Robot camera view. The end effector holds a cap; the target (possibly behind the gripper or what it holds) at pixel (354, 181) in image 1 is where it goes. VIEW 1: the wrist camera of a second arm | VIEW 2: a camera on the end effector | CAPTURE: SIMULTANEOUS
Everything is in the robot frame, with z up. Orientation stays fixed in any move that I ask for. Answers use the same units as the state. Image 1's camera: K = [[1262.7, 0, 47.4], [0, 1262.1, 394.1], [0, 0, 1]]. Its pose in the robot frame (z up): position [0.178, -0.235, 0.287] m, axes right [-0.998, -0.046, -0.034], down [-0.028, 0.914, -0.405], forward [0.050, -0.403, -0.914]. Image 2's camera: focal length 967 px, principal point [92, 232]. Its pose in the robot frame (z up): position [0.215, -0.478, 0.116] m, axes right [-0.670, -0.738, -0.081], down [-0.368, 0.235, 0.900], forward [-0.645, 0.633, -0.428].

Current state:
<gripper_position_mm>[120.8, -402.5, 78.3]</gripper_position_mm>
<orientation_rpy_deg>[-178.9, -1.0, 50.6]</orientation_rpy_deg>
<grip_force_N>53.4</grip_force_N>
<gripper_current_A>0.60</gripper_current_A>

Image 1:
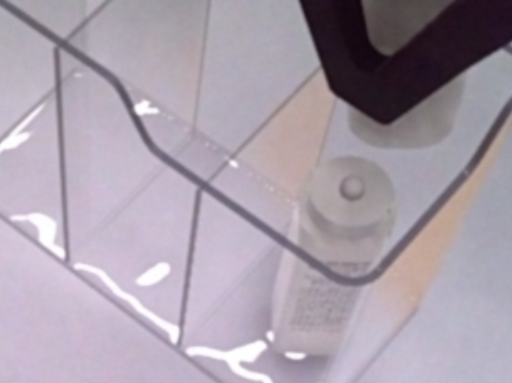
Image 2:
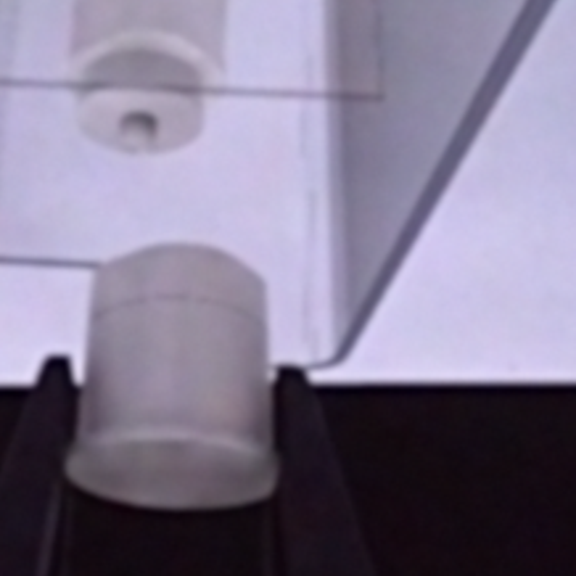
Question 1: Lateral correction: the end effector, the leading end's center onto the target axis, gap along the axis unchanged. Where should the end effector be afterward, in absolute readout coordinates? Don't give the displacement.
[126.4, -398.3, 78.3]
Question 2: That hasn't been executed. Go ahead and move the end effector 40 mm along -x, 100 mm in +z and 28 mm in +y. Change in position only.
[-40.0, 28.0, 100.0]
